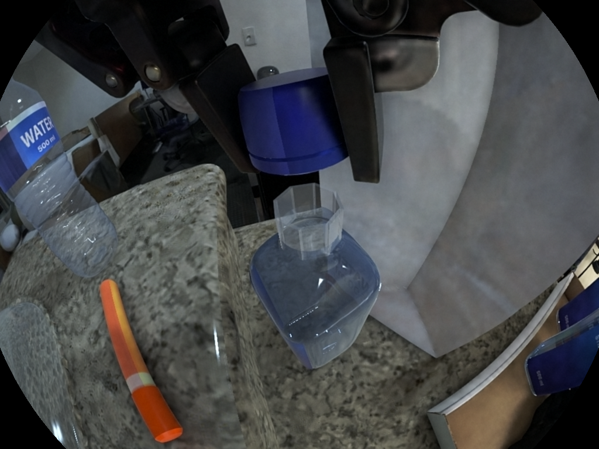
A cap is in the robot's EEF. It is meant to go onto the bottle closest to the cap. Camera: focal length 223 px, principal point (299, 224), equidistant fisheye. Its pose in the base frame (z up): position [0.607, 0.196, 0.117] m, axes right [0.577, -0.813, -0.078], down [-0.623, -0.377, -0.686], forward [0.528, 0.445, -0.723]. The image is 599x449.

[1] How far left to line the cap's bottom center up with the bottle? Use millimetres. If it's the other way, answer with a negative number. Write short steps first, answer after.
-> Bottom at (304, 147), bottle at (307, 203)
Gap along the axis ≈ 23.3 mm
Pushed straight on, it lands at (308, 205)
Its miss has a component of 0.9 px right
Scale that way ≈ 2.78 px/mm
Offset = 0.9 / 2.78 = 0.3 mm
=> 0.3

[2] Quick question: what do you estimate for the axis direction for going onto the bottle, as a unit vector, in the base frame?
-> [0.00, 0.00, -1.00]

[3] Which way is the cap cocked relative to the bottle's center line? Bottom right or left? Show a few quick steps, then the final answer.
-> Bottom at (304, 147)
20 mm back along its center line: (289, 81)
If it were straight, that would be at (298, 80)
The difference has a component of 9.3 px left
At about 3.95 px/mm, that's 9.3 / 3.95 = 2.4 mm
Its upper end leans asin(2.4 / 20) = 7° that way, so its bottom points right
=> right

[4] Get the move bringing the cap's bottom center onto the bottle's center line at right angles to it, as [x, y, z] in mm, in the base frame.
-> [0.7, 0.9, 0.0]

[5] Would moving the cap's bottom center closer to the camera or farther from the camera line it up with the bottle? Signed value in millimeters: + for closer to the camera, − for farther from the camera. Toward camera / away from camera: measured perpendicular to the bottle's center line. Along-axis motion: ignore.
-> -1.1

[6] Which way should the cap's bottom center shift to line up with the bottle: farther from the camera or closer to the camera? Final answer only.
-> farther

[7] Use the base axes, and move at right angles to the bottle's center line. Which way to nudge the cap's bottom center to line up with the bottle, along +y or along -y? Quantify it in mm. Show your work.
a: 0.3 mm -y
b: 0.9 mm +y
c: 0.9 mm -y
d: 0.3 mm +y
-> Move right ≈ -0.3 mm, along [0.60, -0.80, 0.00]
Move farther from the camera ≈ 1.1 mm, along [0.80, 0.60, 0.00]
y: -0.3 × -0.8 + 1.1 × 0.6 = 0.9 mm
=> b

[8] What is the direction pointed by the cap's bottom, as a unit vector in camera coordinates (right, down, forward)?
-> [0.19, 0.69, 0.70]

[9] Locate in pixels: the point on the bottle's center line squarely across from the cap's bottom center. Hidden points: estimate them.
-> (302, 145)
